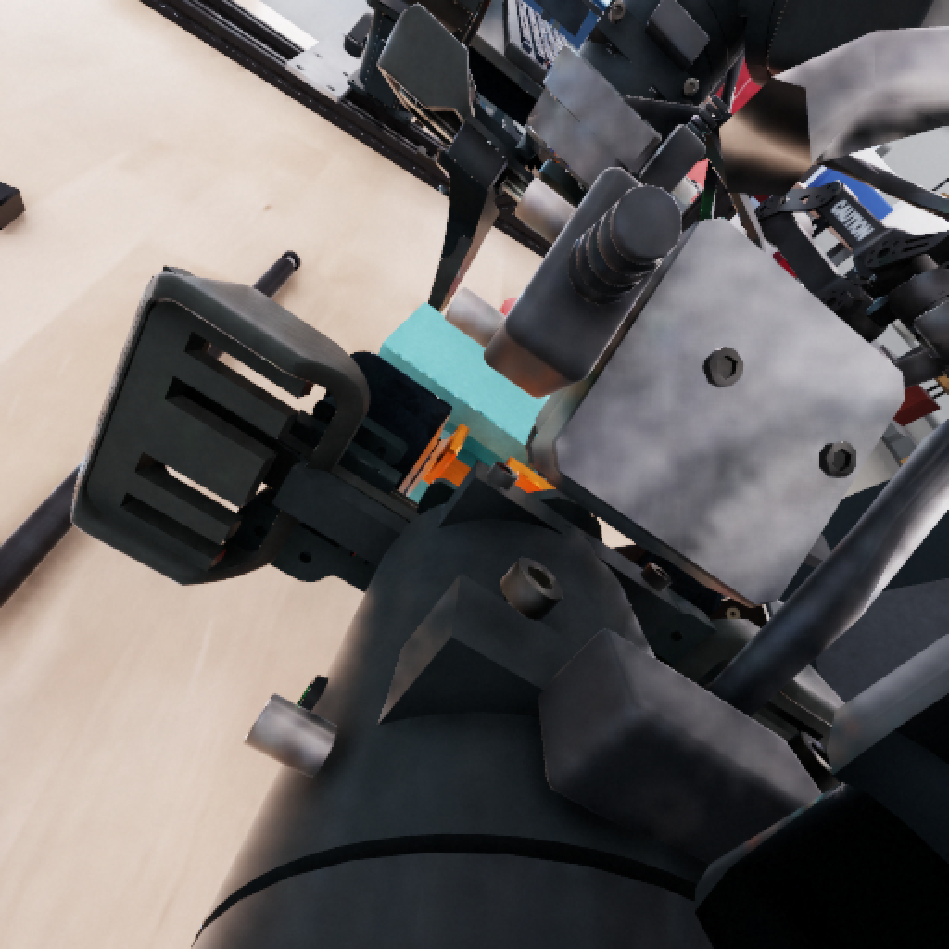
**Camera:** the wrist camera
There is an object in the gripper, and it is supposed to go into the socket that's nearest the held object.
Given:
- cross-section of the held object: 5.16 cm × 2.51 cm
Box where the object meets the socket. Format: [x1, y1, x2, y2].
[420, 350, 680, 610]
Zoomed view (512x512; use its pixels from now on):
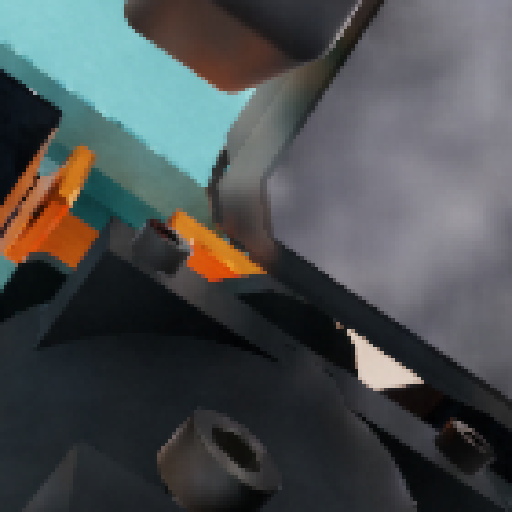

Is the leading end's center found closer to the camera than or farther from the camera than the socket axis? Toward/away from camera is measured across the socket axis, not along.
Closer

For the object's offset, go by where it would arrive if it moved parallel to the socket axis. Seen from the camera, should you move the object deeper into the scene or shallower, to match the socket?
Deeper

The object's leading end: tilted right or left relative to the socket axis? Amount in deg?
0°

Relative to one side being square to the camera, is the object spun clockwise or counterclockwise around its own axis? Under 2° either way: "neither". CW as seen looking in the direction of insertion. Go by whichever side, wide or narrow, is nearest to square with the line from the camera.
Clockwise

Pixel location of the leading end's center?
(150, 237)

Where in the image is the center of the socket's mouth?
(122, 239)

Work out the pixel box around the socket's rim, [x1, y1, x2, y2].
[4, 141, 243, 312]

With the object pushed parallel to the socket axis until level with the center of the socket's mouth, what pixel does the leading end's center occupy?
(153, 228)
